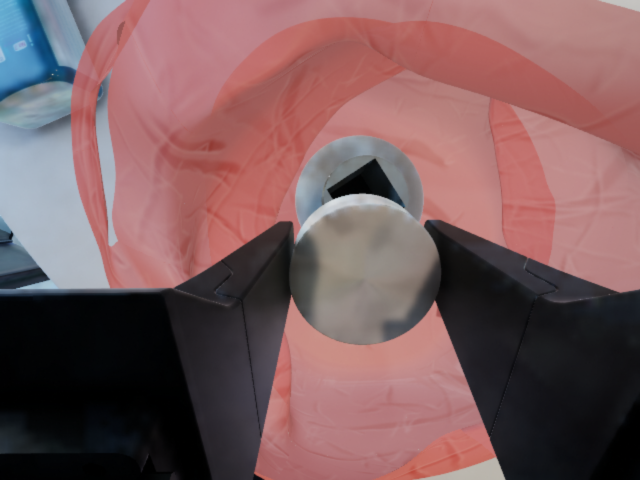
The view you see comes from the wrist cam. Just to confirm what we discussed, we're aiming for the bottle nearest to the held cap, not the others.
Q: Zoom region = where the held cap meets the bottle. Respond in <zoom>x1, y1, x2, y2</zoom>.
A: <zoom>270, 50, 600, 380</zoom>
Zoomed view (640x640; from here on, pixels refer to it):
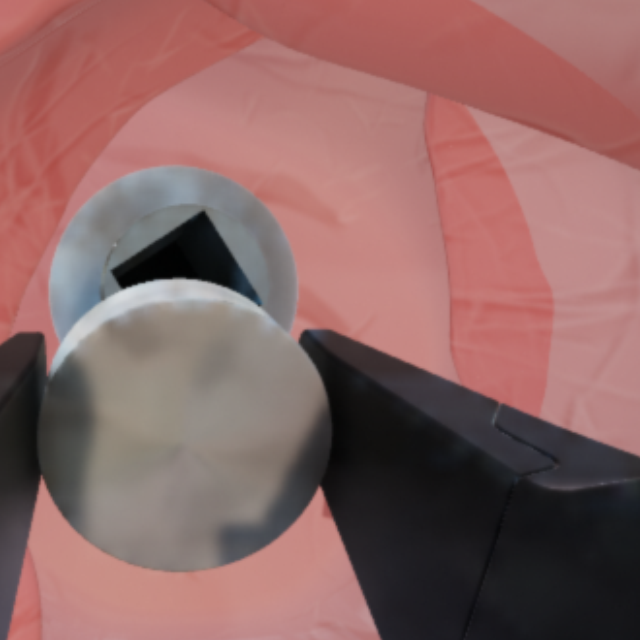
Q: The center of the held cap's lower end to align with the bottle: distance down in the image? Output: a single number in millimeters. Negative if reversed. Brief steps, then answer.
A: Leading end at [173, 407], bottle at [186, 287]
Gap along the axis ≈ 27.9 mm
Pushed straight on, it lands at [160, 389]
Its miss has a component of 101.8 px down in the image
Scale that way ≈ 5.26 px/mm
Offset = 101.8 / 5.26 = 19.4 mm
=> -19.4
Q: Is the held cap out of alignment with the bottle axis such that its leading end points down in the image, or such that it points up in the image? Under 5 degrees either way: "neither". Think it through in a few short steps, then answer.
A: Leading end at [173, 407]
10 mm back along its center line: [180, 431]
If it were straight, that would be at [180, 416]
The difference has a component of 15.2 px down in the image
At about 7.15 px/mm, that's 15.2 / 7.15 = 2.1 mm
Its rear end leans asin(2.1 / 10) = 12° that way, so its leading end points up in the image
=> Up
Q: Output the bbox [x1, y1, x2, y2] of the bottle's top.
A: [104, 204, 268, 368]
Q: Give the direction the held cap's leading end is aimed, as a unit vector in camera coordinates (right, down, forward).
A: [0.00, -0.28, 0.96]
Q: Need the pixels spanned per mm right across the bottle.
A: 5.3
